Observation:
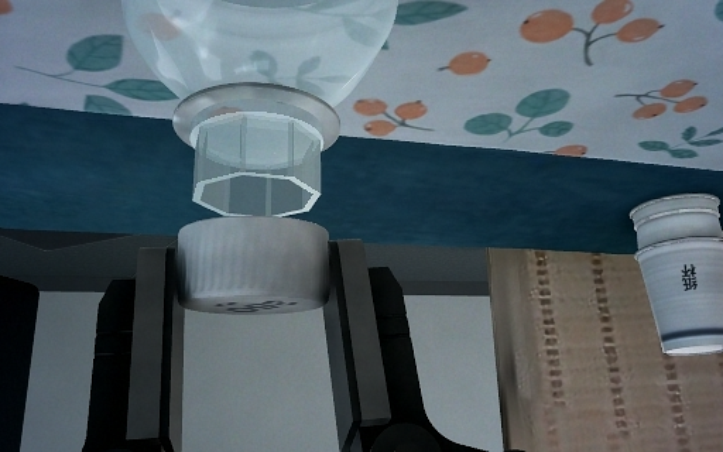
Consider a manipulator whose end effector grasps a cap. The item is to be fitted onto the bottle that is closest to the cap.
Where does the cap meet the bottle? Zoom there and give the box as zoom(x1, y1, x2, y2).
zoom(120, 70, 370, 320)
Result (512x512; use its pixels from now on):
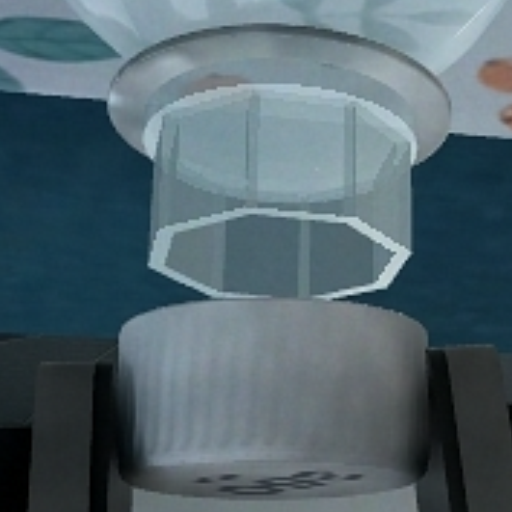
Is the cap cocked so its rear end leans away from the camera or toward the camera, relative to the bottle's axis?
Away
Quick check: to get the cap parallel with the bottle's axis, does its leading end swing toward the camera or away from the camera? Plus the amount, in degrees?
5° away
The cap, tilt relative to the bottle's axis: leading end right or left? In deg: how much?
1° left
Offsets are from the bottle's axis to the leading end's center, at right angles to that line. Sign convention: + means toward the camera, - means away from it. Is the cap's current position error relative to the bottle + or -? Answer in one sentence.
The error is -.
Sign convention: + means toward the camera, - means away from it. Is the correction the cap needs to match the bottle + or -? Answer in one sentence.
The correction is +.
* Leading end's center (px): (276, 335)
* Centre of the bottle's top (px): (279, 259)
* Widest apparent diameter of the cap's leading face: 307 px
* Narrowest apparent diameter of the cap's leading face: 71 px
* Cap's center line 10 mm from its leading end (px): (275, 436)
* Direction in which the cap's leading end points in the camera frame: [-0.03, -0.97, 0.24]
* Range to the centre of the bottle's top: 13.4 cm
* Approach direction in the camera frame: [-0.03, -0.94, 0.33]
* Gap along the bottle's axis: 4.0 mm
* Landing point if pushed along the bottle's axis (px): (276, 296)
